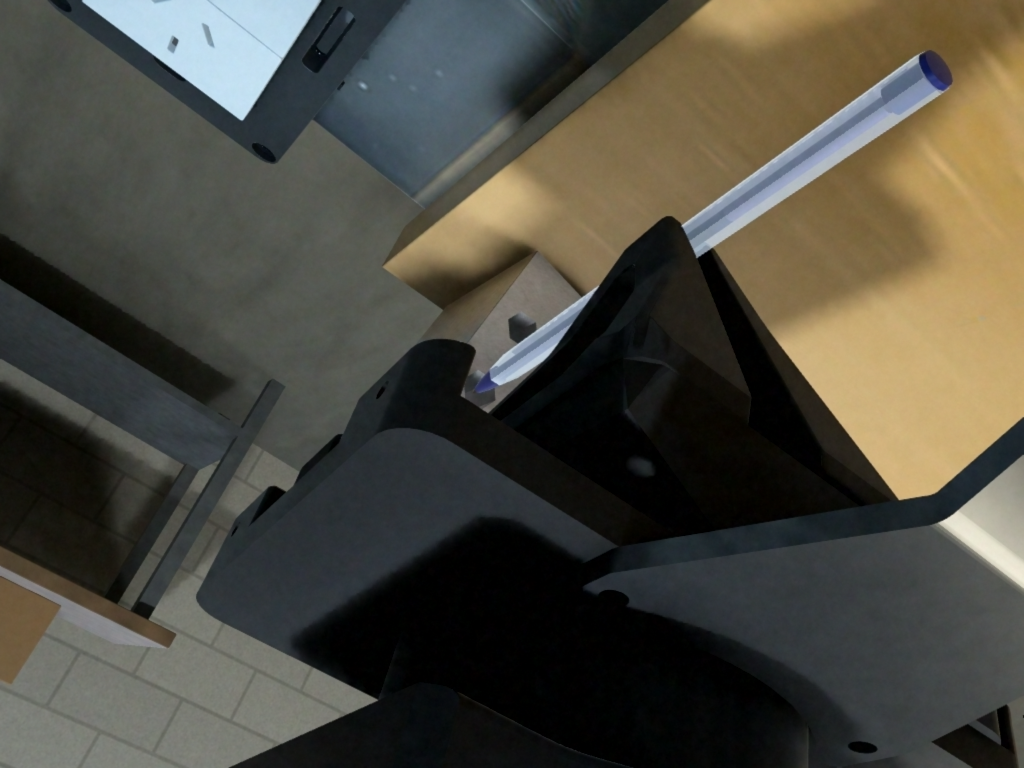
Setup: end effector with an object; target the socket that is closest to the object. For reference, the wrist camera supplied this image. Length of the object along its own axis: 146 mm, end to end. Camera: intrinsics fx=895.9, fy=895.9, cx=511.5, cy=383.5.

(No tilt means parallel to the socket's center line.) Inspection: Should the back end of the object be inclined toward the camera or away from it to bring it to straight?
The back end should be inclined 3° toward the camera.
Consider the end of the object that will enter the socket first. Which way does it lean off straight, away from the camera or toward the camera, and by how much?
Toward the camera, 3°
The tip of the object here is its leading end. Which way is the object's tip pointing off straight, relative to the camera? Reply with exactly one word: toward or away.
toward
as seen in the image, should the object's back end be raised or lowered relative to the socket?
it should be lowered.
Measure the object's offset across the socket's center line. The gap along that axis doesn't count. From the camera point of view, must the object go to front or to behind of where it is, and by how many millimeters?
To behind, 2.2 mm
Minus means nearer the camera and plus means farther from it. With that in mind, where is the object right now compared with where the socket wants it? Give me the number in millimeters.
-2.2 mm
